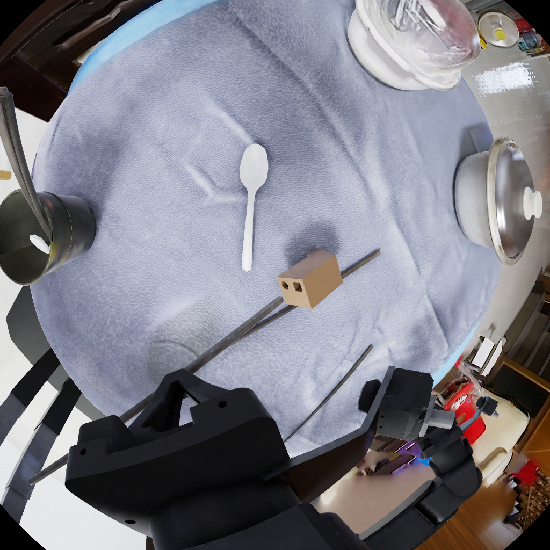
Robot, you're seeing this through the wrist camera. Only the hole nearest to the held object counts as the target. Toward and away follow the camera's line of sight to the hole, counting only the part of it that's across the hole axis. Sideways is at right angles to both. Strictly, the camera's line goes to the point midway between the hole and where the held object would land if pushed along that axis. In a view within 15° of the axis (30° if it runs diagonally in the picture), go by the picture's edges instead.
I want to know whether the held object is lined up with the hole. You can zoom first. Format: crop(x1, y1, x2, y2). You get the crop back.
crop(230, 250, 330, 350)
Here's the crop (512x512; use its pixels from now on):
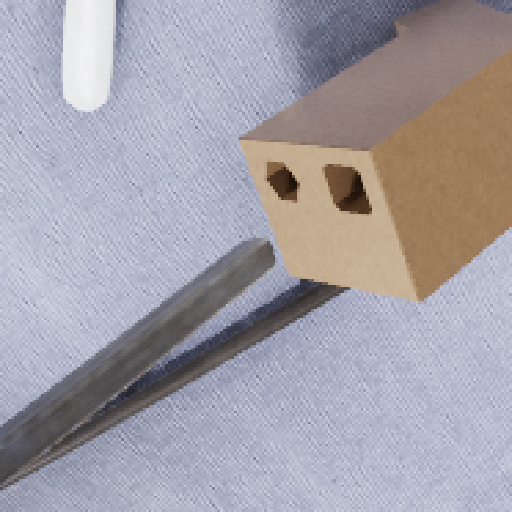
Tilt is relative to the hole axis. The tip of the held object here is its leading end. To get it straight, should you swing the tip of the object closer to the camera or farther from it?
closer
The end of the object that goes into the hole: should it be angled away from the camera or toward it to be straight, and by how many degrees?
Toward the camera, 12°
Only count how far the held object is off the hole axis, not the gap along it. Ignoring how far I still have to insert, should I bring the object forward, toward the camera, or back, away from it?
I should bring it back.
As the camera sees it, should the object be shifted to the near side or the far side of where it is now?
the far side
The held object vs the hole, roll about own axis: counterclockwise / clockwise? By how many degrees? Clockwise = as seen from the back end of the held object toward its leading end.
Can't tell exactly from this view: somewhere between 24° clockwise and 12° counterclockwise. A closer look or another angle would help.
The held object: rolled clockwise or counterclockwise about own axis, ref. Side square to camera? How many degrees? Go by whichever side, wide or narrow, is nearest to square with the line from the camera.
Hard to tell from this view: somewhere between 56° clockwise and 20° clockwise. I'd look again from closer, or from another side.
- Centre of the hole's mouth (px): [346, 189]
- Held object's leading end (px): [265, 248]
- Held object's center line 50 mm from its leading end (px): [79, 395]
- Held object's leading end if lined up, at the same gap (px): [249, 258]
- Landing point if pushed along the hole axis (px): [363, 178]
